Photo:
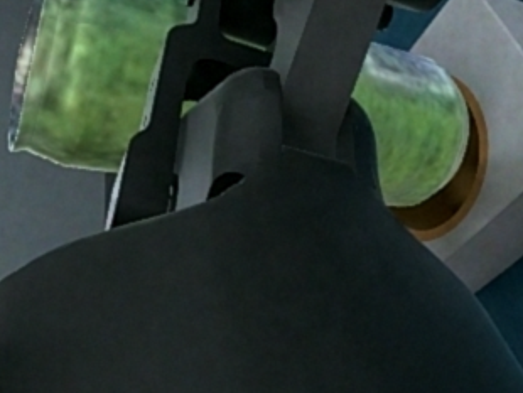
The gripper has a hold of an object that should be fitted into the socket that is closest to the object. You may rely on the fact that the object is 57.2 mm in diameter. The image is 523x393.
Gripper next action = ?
Move the object 8.6 mm toward the bottom of the picture. Then push it straight in.
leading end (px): [423, 134]
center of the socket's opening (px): [423, 156]
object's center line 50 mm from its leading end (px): [318, 113]
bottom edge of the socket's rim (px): [410, 229]
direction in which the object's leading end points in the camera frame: [0.84, 0.18, 0.51]
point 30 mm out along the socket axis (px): [364, 146]
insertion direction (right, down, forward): [0.85, 0.18, 0.50]
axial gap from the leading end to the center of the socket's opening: 2.6 mm
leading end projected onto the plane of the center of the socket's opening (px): [428, 134]
